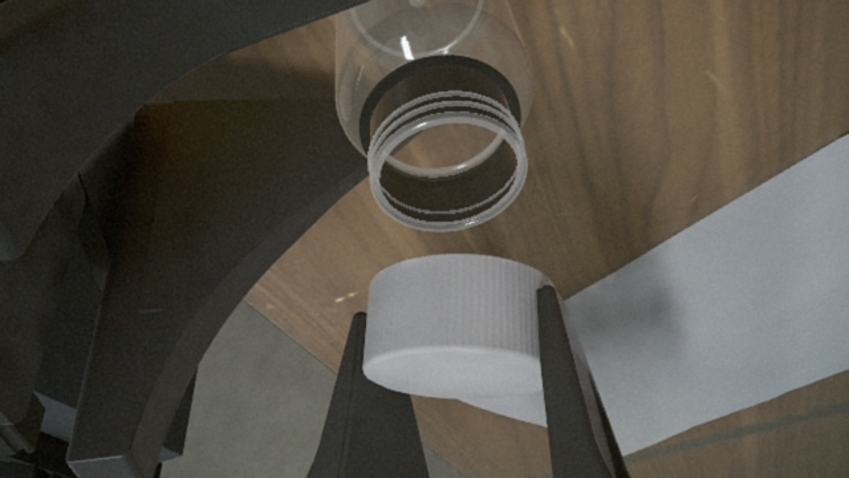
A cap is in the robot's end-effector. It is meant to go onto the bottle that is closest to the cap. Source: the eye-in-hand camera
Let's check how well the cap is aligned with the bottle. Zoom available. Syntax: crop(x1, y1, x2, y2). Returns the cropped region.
crop(190, 0, 650, 460)
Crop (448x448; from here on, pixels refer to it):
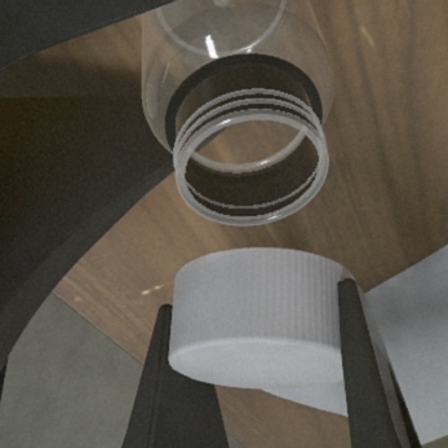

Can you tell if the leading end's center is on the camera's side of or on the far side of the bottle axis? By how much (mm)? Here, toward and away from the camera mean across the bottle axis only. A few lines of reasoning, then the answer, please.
Leading end at (259, 282), bottle at (252, 176)
Gap along the axis ≈ 18.2 mm
Pushed straight on, it lands at (249, 217)
Its miss has a component of 40.1 px away from the camera
Scale that way ≈ 3.16 px/mm
Offset = 40.1 / 3.16 = 12.7 mm
So: 12.7 mm to the far side

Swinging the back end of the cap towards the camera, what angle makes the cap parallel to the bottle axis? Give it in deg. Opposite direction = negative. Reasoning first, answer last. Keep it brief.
If it were straight, the cap would be seen about 54° from end-on
It's seen about 68° from end-on
Its back end leans 68 - 54 = 14° away from the camera, so its leading end points towards the camera
So: 14

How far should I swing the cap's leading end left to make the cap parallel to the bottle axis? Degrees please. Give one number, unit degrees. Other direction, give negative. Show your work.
Leading end at (259, 282)
10 mm back along its center line: (258, 328)
If it were straight, that would be at (265, 323)
The difference has a component of 8.1 px left
At about 5.04 px/mm, that's 8.1 / 5.04 = 1.6 mm
Its back end leans asin(1.6 / 10) = 9° that way, so its leading end points right
So: 9

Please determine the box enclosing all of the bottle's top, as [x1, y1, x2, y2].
[175, 113, 329, 228]

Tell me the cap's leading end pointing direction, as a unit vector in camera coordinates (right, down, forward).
[0.04, -0.89, 0.45]

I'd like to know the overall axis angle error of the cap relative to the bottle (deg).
16
